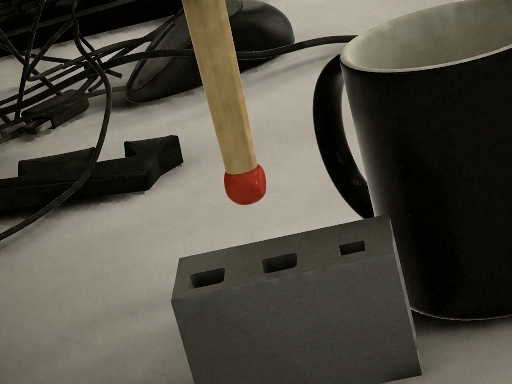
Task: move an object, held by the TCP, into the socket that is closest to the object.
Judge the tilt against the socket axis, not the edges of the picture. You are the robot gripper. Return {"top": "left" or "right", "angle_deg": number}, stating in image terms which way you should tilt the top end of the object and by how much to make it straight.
{"top": "left", "angle_deg": 2}
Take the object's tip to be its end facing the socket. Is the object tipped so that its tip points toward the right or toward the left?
Its tip points toward the left.
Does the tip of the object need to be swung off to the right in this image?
Yes.
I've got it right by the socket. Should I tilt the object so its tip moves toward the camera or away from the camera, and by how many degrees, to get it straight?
Tip toward the camera, 3°
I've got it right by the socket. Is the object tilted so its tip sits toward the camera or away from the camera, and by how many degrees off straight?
Tip away from the camera, 3°
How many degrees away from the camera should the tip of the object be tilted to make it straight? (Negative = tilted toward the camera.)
-3°
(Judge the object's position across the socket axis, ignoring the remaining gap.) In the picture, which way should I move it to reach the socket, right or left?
right
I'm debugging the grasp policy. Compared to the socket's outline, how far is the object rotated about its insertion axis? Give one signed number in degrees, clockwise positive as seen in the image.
11°
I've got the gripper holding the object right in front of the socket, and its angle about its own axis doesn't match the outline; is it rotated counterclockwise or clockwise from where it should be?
It's rotated 11° clockwise from where it should be.
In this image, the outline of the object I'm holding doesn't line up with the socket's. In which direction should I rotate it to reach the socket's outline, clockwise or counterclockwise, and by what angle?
Counterclockwise, 11°.
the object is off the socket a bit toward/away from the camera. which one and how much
toward, 6.4 mm
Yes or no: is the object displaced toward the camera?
Yes
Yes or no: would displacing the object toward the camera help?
No
